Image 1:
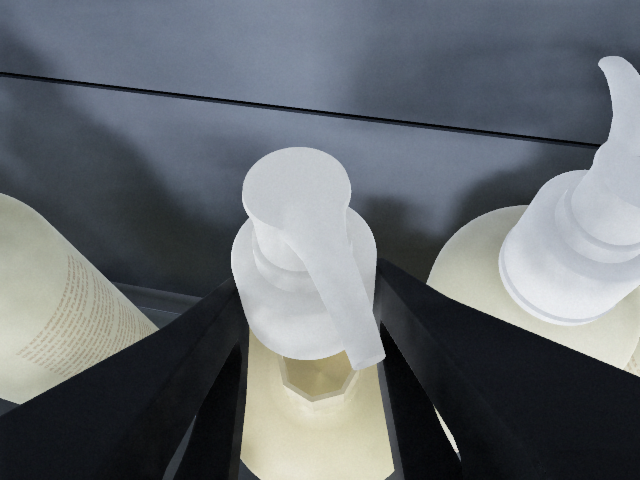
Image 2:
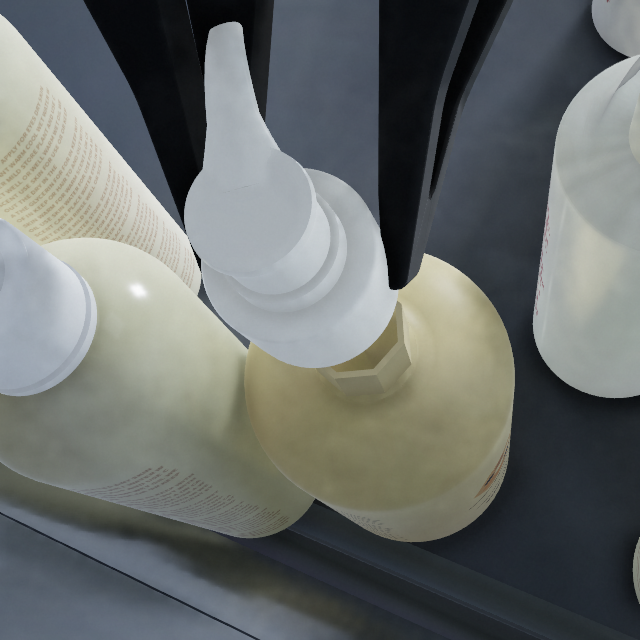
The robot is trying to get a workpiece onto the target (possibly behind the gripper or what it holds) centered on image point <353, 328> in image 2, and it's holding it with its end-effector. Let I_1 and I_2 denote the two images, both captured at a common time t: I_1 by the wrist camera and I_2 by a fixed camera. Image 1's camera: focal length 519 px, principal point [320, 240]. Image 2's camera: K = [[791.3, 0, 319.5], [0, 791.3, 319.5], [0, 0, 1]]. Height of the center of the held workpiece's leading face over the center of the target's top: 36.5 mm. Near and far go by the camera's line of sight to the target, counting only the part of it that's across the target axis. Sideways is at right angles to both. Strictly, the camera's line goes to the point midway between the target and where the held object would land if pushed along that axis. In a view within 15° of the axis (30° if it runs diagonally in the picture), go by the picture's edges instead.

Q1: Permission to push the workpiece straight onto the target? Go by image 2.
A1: Not yet. Tilt the workpiece's back end 4° right and 5° farther from the camera, pivoting on its leading end. Shift the workpiece 3 mm right and 4 mm farther from the camera. Then guide it straight on.
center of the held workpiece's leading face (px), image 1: [308, 298]
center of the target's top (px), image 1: [317, 359]
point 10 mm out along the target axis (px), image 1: [316, 349]
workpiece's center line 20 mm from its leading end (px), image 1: [303, 250]
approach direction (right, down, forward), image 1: [0.04, 0.46, 0.89]
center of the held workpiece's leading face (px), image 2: [316, 286]
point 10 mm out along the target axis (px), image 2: [345, 313]
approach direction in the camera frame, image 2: [0.20, 0.34, 0.92]
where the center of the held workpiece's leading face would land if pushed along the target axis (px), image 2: [350, 348]
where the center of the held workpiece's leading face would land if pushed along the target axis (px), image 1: [316, 343]

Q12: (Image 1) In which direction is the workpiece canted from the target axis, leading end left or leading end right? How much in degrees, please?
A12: 1° left
